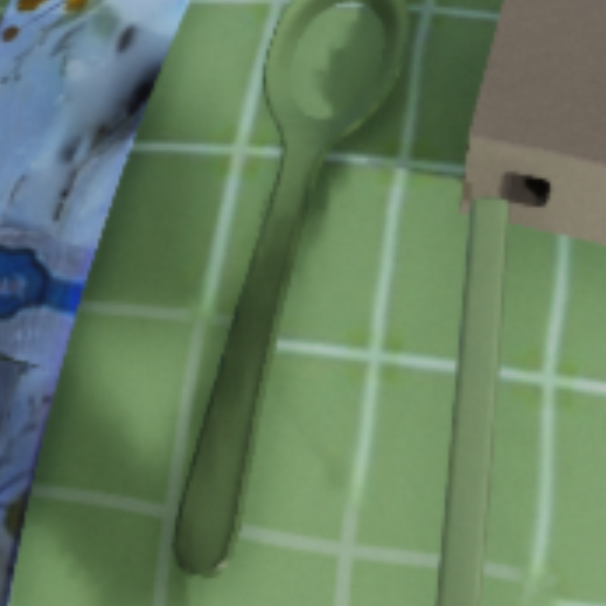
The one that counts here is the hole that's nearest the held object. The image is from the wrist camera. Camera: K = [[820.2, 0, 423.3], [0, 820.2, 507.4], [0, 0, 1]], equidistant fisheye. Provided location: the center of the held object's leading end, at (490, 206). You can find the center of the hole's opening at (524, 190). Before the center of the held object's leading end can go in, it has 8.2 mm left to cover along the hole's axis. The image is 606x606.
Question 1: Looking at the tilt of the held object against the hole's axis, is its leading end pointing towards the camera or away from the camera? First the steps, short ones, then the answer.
If it were straight, the held object would be seen about 51° from end-on
It's seen about 47° from end-on
Its back end leans 51 - 47 = 4° towards the camera, so its leading end points away from the camera
Final answer: Away
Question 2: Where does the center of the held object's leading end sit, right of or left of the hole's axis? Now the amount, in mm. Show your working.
Leading end at (490, 206), hole at (524, 190)
Gap along the axis ≈ 8.2 mm
Pushed straight in, it lands at (497, 172)
Its miss has a component of 29.3 px left
Scale that way ≈ 5.54 px/mm
Offset = 29.3 / 5.54 = 5.3 mm
Final answer: 5.3 mm left
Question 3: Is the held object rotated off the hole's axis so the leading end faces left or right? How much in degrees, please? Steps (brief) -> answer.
Leading end at (490, 206)
50 mm back along its center line: (470, 466)
If it were straight, that would be at (432, 469)
The difference has a component of 36.5 px right
At about 6.88 px/mm, that's 36.5 / 6.88 = 5.3 mm
Its back end leans asin(5.3 / 50) = 6° that way, so its leading end points left
Final answer: 6° left
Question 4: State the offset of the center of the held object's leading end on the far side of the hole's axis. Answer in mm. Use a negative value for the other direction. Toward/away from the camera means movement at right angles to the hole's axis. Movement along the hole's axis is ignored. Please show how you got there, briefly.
Leading end at (490, 206), hole at (524, 190)
Gap along the axis ≈ 8.2 mm
Pushed straight in, it lands at (497, 172)
Its miss has a component of 12.3 px towards the camera
Scale that way ≈ 3.51 px/mm
Offset = 12.3 / 3.51 = 3.5 mm
Final answer: -3.5
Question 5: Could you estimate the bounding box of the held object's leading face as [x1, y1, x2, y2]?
[470, 194, 509, 218]
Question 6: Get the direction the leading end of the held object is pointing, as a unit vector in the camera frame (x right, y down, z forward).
[0.10, -0.93, 0.36]
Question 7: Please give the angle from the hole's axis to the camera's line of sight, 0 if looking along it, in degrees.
50
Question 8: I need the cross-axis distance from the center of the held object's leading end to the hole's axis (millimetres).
6.3
